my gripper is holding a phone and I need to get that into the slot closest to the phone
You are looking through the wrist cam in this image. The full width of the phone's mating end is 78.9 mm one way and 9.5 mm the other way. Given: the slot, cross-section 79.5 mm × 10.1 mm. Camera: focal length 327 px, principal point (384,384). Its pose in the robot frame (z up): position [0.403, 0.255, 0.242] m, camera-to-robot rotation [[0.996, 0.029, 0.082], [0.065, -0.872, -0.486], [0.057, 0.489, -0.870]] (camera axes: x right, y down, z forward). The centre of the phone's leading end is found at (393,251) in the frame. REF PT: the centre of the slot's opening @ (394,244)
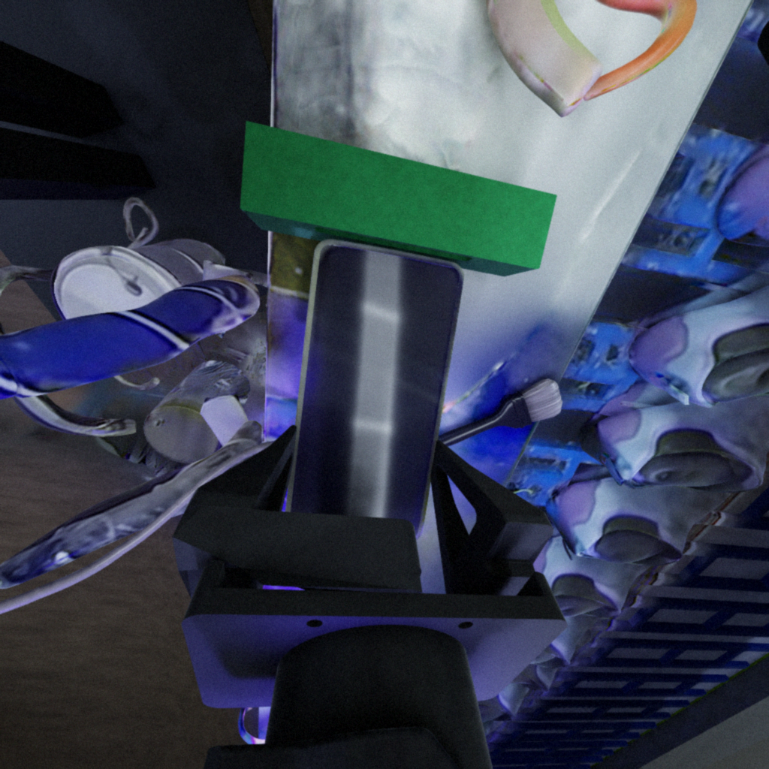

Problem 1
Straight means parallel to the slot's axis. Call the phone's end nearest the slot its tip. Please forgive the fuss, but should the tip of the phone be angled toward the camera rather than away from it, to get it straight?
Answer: Yes

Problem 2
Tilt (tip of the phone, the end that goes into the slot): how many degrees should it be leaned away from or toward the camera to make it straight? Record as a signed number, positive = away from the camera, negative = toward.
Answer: -4°
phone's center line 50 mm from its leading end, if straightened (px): (378,346)
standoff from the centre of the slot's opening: 1.9 mm

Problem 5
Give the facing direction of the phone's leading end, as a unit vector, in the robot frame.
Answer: [0.10, 0.93, -0.36]

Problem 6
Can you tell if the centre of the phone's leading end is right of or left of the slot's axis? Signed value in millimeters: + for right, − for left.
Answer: -0.3

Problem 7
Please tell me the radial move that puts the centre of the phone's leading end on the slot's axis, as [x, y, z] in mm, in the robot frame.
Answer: [-0.1, 1.9, 6.0]

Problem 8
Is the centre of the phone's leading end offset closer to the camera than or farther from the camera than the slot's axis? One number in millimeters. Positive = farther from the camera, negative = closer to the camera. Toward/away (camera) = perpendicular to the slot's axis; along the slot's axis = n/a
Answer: +6.3

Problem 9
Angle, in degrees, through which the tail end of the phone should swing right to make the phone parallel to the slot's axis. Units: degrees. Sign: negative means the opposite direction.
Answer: -1
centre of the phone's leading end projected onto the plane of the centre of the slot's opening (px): (393,247)

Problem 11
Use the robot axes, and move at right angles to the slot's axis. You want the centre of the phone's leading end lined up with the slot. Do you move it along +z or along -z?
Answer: +z
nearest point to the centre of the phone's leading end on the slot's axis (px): (394,249)
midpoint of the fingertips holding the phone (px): (366,441)
